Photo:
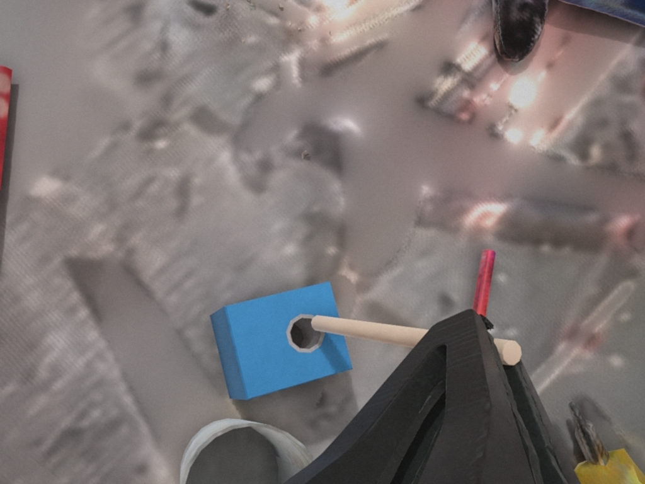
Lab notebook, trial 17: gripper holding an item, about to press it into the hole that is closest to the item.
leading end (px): (317, 322)
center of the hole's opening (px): (305, 333)
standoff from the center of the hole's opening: 5.4 mm
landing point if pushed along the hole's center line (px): (312, 324)
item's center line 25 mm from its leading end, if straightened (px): (345, 314)
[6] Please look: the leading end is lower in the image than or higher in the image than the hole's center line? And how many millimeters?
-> 2.1 mm higher
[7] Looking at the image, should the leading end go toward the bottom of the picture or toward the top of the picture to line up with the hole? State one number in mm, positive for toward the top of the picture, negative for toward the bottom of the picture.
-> -2.1
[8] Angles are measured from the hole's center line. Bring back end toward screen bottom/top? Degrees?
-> Toward screen top, 10°
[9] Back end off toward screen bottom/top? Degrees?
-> Toward screen bottom, 10°
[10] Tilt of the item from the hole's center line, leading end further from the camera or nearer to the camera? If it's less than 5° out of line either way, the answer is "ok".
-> ok
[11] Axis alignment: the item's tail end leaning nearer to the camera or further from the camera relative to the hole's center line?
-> further
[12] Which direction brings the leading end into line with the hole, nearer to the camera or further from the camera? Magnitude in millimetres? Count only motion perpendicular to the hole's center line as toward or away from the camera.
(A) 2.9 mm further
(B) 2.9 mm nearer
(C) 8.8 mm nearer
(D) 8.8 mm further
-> B
